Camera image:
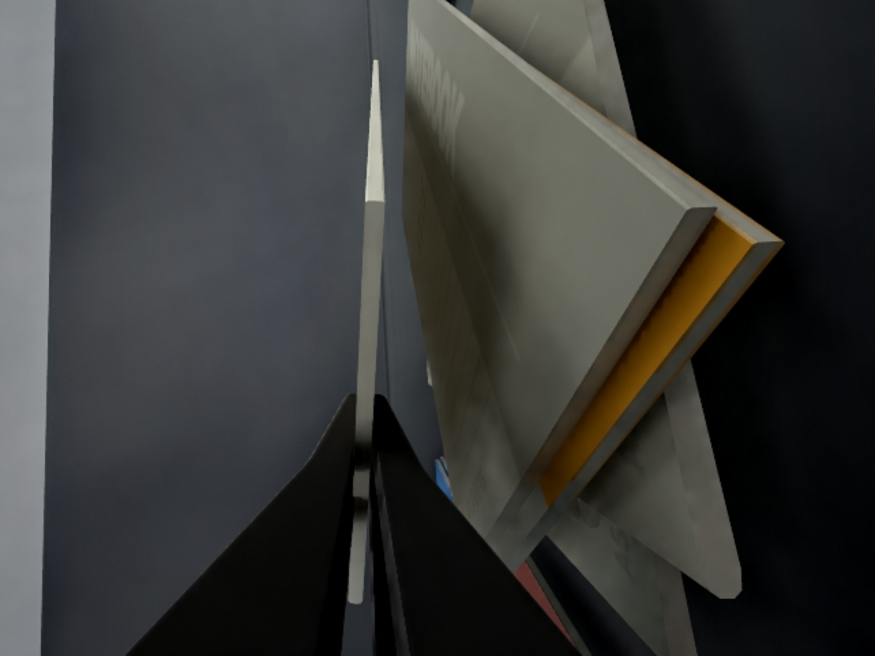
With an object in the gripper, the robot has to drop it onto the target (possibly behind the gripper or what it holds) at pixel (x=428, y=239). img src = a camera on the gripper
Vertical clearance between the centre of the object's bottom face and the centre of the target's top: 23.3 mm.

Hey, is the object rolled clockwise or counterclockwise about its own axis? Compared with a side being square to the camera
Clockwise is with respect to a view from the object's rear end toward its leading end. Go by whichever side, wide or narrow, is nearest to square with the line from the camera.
clockwise

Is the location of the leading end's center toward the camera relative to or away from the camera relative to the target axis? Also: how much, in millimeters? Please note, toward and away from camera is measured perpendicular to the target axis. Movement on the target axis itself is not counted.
Hard to tell from this view: somewhere between 4 mm toward and 11 mm away. A closer look or another angle would help.

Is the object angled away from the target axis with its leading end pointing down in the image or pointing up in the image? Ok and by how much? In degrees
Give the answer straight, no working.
down, 5°

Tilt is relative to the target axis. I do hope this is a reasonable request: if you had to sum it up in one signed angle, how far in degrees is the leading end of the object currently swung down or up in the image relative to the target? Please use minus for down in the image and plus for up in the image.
-5°

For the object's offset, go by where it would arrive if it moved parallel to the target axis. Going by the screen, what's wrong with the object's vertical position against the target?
It's low

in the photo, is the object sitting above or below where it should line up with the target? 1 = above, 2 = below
2

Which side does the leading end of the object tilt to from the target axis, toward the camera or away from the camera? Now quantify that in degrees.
0°

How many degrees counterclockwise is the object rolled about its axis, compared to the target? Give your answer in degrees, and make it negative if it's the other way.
9

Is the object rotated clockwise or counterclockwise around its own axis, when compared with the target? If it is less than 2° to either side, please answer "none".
counterclockwise
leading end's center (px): (372,257)
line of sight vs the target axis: 81°
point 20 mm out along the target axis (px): (379,241)
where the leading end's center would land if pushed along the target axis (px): (425,254)
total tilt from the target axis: 5°
